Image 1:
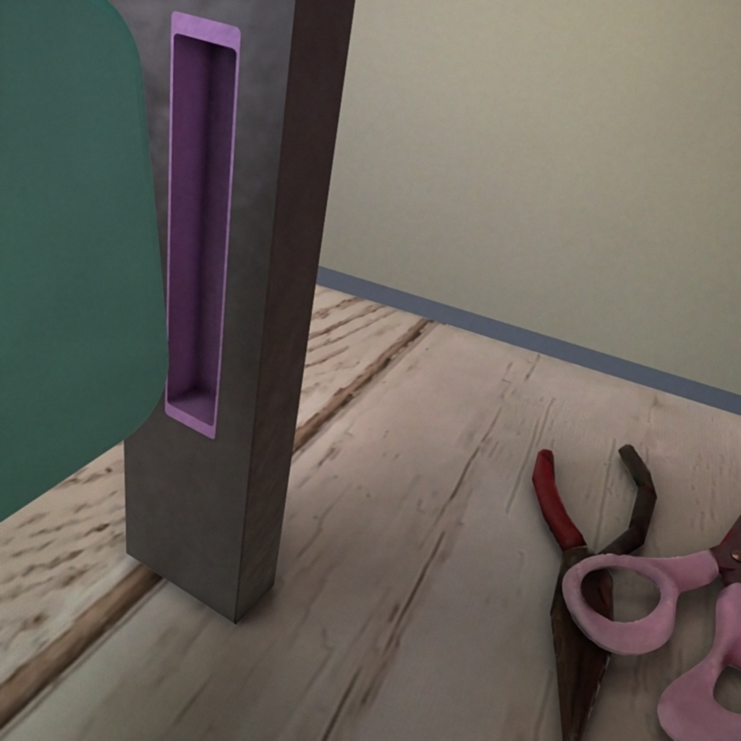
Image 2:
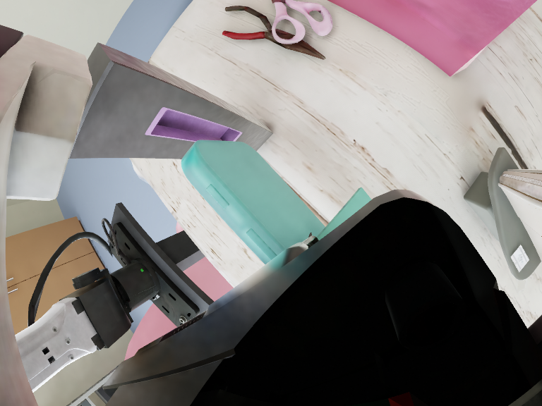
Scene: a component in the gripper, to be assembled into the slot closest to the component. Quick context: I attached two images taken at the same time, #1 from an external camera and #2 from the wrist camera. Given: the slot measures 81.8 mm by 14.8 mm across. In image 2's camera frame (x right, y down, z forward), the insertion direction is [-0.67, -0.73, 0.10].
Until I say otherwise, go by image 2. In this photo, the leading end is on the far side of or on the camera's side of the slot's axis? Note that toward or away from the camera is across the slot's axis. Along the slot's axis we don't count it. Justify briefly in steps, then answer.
Image 2: leading end at (219, 147), slot at (205, 132)
Image 1: leading end at (139, 224), slot at (196, 255)
Let g be the gap along the axis, d the offset away from image 2's camera, and s the offset to the right in image 2
s ≈ 0.1 mm
In image 2 it looks 10.7 mm out along the axis: 0.87 g + 0.49 d = 10.7
In image 1 it looks -8.2 mm across the axis (down is positive): 0.64 d + 0.77 s = -8.2
Solving: g = 19.6 mm, d = -12.9 mm
Answer: Camera's side
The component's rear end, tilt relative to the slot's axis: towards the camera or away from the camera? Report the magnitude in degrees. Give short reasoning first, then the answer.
If it were straight, the component would be seen about 66° from end-on
It's seen about 73° from end-on
Its rear end leans 73 - 66 = 7° away from the camera, so its leading end points towards the camera
Answer: 7 degrees away
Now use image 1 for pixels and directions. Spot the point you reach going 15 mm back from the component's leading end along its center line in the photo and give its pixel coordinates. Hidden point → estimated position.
(65, 253)
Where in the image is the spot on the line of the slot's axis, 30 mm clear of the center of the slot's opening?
(76, 298)
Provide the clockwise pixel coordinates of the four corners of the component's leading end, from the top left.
(93, 15), (141, 28), (173, 380), (137, 360)
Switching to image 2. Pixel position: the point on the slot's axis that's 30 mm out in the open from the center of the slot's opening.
(236, 166)
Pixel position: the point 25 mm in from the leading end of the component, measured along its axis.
(251, 181)
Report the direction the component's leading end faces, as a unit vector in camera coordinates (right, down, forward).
[-0.68, -0.74, -0.03]
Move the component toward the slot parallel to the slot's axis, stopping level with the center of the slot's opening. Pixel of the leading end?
(197, 123)
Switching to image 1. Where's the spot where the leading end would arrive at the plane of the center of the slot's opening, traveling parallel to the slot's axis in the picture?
(214, 203)
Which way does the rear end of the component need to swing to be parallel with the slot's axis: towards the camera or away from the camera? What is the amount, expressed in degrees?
5 degrees towards
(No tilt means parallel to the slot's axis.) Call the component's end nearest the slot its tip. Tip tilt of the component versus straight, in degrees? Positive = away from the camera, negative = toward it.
-5°
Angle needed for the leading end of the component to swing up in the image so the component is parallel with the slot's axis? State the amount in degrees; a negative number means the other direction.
-5
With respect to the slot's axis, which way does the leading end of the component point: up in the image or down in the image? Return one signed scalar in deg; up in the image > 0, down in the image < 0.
5
